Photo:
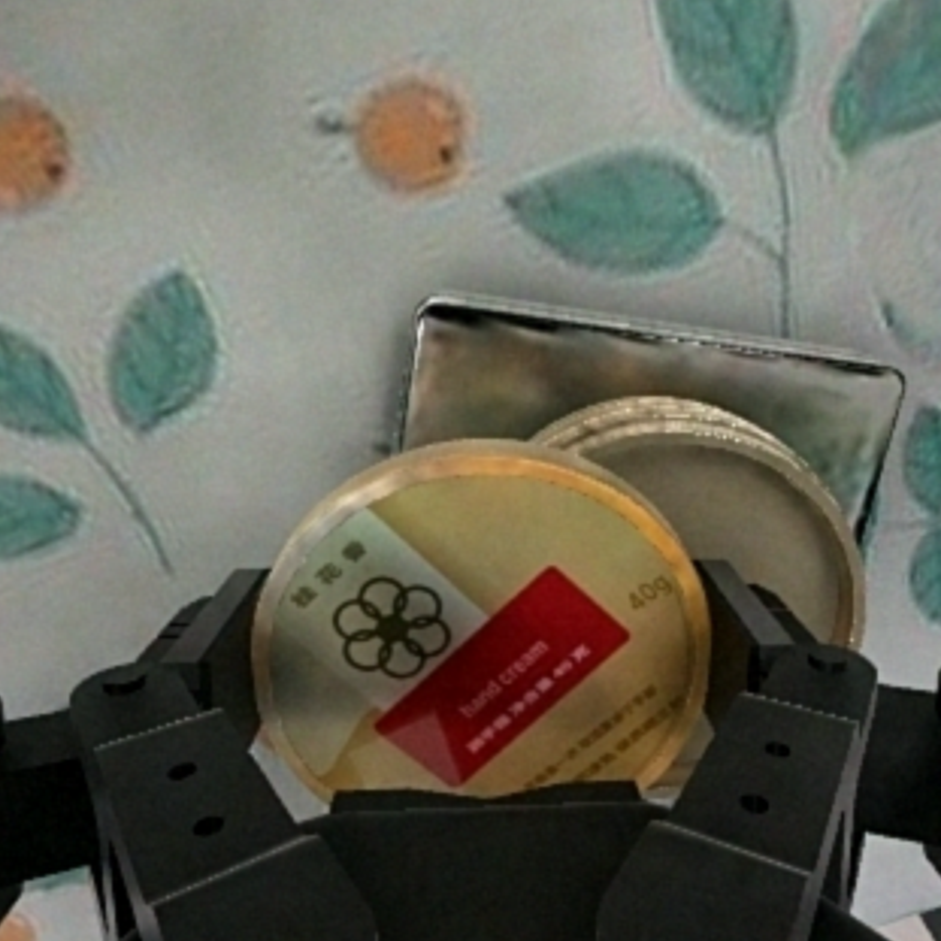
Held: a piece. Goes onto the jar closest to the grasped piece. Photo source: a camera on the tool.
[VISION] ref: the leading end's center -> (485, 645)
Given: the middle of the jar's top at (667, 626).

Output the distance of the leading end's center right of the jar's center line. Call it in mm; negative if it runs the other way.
-31.3
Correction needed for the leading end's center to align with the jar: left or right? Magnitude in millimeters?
31.3 mm right
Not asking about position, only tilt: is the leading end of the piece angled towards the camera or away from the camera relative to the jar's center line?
Towards
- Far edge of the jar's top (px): (697, 796)
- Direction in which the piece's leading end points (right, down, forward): [-0.06, -0.29, 0.95]
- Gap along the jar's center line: 3.3 mm
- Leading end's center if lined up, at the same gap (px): (671, 636)
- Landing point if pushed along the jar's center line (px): (485, 635)
